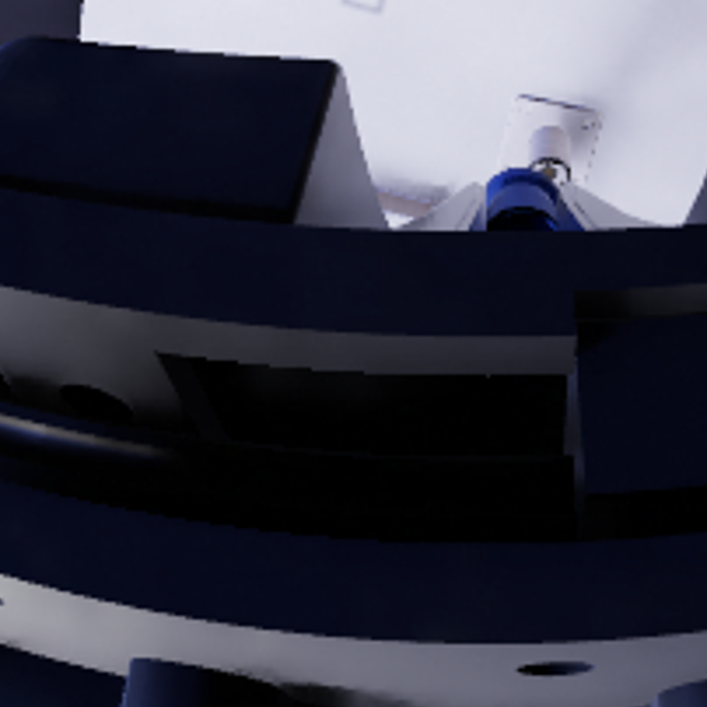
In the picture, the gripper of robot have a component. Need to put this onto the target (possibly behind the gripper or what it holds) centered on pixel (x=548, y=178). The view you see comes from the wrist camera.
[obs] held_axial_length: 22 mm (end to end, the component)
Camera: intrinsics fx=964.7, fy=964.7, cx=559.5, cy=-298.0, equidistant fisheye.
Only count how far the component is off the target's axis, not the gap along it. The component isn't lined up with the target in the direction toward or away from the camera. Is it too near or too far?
Too near
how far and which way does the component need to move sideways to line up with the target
4.6 mm right
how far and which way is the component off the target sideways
4.6 mm left
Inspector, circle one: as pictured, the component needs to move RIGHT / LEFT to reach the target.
Right
